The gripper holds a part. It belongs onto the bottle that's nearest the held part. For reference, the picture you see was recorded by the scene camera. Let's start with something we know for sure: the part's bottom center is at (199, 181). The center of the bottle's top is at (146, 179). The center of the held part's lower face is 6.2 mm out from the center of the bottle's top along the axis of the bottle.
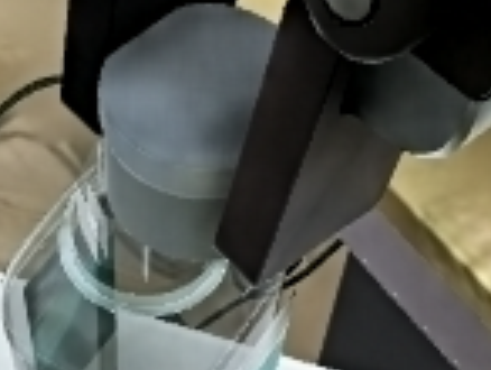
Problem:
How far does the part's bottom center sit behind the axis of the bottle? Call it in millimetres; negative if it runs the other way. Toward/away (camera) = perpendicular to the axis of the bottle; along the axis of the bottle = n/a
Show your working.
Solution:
Bottom at (199, 181), bottle at (146, 179)
Gap along the axis ≈ 6.2 mm
Pushed straight on, it lands at (196, 209)
Its miss has a component of 27.5 px toward the viewer
Scale that way ≈ 6.45 px/mm
Offset = 27.5 / 6.45 = 4.3 mm
Answer: -4.3
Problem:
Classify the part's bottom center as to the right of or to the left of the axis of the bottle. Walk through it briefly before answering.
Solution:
Bottom at (199, 181), bottle at (146, 179)
Gap along the axis ≈ 6.2 mm
Pushed straight on, it lands at (196, 209)
Its miss has a component of 51.6 px to the right
Scale that way ≈ 7.85 px/mm
Offset = 51.6 / 7.85 = 6.6 mm
Answer: Right
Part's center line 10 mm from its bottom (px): (202, 131)
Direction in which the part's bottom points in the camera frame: [0.03, 0.51, 0.86]
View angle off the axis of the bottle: 36°
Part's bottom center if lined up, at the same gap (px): (147, 150)
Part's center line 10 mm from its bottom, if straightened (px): (203, 130)
